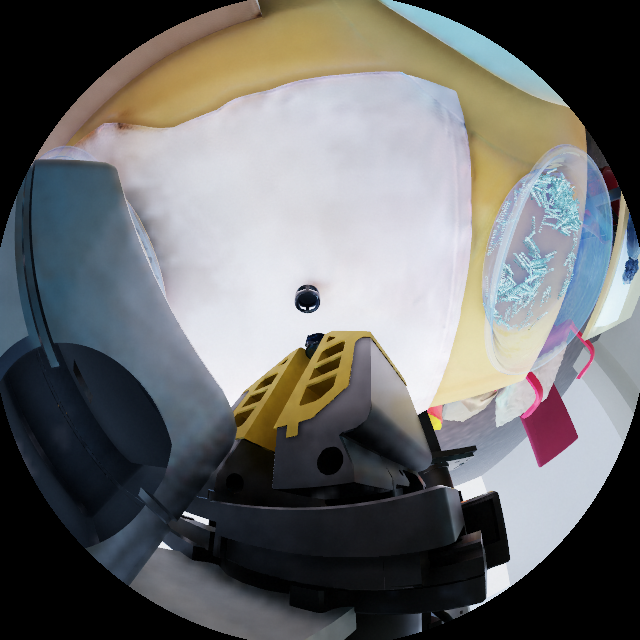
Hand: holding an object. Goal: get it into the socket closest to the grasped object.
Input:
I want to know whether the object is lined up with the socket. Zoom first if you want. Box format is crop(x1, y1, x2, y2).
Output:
crop(280, 280, 380, 380)
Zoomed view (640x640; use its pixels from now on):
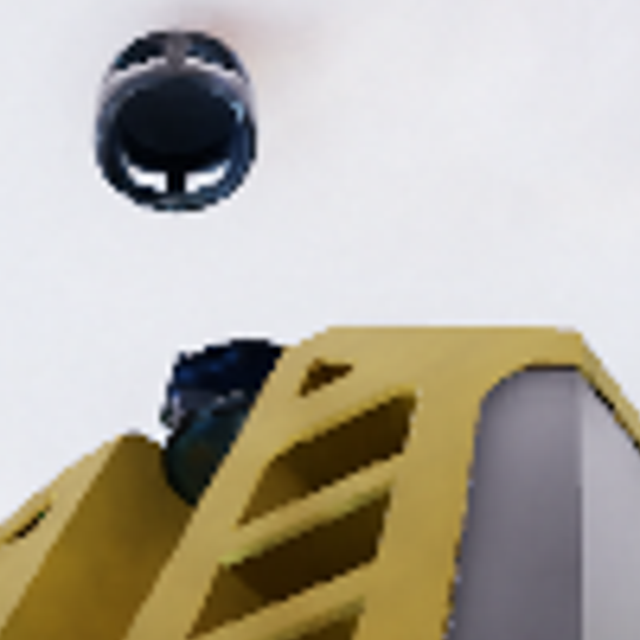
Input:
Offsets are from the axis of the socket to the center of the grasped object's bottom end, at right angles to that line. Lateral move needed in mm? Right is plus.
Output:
-6.5 mm
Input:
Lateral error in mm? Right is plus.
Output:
6.5 mm
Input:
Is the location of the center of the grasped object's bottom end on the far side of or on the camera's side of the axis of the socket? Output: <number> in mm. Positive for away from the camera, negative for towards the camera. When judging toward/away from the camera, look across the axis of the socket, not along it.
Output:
3.5
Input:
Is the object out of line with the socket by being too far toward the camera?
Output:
No
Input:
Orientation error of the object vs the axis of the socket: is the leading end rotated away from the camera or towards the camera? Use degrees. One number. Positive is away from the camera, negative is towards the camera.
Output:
-5
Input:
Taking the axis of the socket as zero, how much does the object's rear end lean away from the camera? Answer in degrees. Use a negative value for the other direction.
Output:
5
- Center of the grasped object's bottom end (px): (248, 398)
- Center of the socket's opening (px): (175, 146)
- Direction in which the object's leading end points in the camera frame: [0.00, -0.63, 0.78]
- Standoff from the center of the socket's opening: 34.0 mm
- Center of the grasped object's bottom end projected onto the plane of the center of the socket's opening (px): (241, 177)
